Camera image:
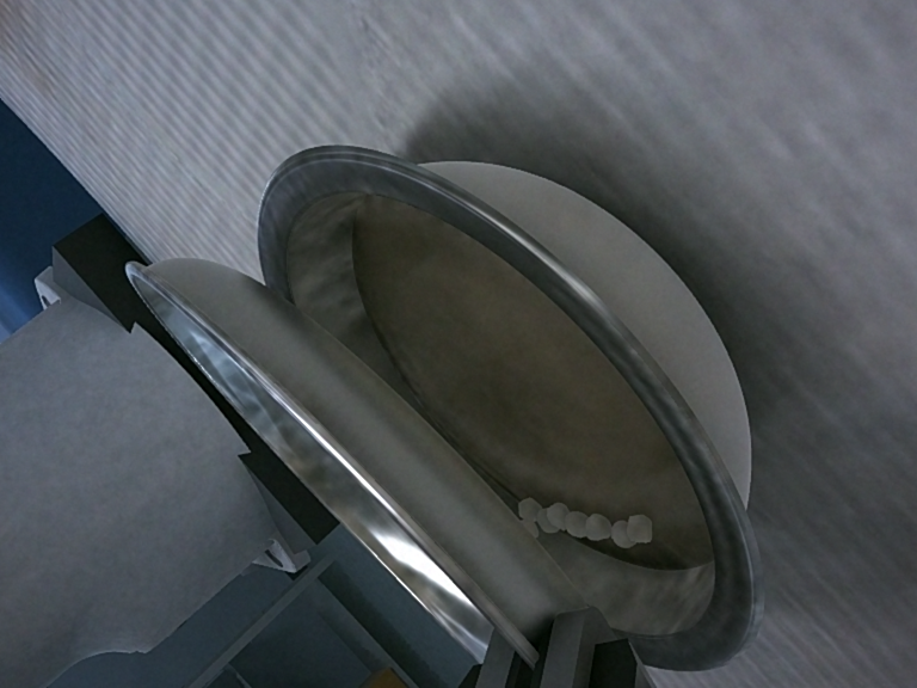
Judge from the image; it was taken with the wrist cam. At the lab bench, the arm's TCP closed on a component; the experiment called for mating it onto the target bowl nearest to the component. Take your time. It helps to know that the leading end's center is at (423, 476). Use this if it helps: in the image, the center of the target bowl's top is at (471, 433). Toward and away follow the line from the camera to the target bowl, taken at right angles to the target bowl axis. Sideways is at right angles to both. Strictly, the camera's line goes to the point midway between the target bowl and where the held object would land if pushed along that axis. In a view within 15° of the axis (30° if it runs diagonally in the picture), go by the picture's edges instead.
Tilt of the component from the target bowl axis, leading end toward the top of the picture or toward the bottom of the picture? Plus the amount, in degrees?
Up, 1°
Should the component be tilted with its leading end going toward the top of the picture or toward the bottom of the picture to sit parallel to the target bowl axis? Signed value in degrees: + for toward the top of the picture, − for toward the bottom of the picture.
-1
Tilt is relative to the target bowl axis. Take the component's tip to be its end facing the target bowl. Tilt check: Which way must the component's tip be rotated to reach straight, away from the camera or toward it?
The tip must be rotated 12° away from the camera.
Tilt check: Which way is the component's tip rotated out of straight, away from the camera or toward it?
The tip is rotated 12° toward the camera.
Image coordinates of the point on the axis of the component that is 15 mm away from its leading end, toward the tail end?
(371, 528)
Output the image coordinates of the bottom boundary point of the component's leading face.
(619, 678)
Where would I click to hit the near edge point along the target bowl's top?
(601, 309)
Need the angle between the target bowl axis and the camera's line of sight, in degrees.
67°
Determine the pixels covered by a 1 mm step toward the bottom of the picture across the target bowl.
4.7
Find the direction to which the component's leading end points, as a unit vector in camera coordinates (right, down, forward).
[0.70, -0.67, 0.24]
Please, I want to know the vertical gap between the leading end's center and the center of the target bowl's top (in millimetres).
14.4 mm
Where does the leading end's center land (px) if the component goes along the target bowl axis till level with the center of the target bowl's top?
(469, 431)
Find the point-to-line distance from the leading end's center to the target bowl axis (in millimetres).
0.6 mm
